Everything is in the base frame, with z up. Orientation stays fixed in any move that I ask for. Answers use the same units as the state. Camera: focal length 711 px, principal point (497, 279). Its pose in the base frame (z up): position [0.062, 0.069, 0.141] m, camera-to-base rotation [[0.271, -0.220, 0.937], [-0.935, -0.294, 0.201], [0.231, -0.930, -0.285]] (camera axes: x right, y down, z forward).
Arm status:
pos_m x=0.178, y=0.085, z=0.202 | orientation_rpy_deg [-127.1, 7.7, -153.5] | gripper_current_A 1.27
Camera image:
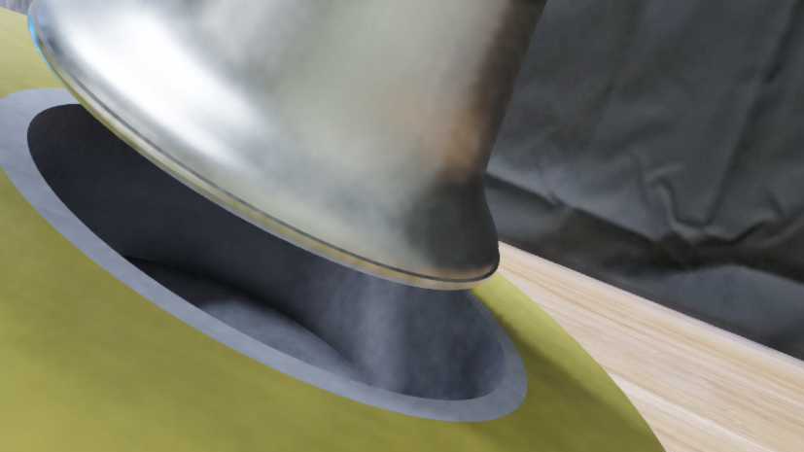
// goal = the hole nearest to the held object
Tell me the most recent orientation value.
[-127.1, 7.7, -153.5]
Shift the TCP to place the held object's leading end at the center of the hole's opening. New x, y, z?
x=0.177, y=0.081, z=0.186
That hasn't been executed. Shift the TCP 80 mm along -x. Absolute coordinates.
x=0.098, y=0.085, z=0.202
